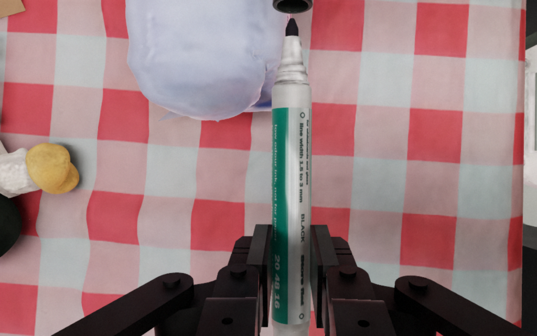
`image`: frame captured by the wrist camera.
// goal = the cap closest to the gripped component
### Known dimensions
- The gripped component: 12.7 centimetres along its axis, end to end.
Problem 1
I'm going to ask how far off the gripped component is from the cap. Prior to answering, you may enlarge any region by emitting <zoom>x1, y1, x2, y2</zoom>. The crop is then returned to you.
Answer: <zoom>260, 0, 370, 110</zoom>
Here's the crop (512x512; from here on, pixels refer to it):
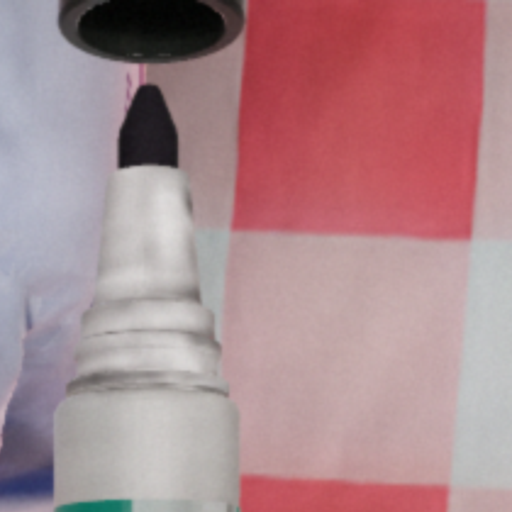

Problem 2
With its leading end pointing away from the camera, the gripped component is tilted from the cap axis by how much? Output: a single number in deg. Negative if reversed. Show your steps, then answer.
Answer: If it were straight, the gripped component would be seen about 69° from end-on
It's seen about 71° from end-on
Its back end leans 71 - 69 = 2° away from the camera, so its leading end points toward the camera
=> -2

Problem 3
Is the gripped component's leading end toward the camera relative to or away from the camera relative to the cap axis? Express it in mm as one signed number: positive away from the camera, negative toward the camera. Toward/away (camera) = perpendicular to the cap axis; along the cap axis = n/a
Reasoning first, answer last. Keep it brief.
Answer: Leading end at (148, 86), cap at (151, 27)
Gap along the axis ≈ 6.9 mm
Pushed straight in, it lands at (149, 5)
Its miss has a component of 22.8 px toward the camera
Scale that way ≈ 4.92 px/mm
Offset = 22.8 / 4.92 = 4.6 mm
=> -4.6

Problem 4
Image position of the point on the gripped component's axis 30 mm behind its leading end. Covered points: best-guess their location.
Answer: (147, 444)

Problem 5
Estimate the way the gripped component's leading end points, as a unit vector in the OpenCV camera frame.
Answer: [0.00, -1.00, -0.04]

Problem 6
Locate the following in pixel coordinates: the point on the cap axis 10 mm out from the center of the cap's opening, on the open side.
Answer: (149, 143)
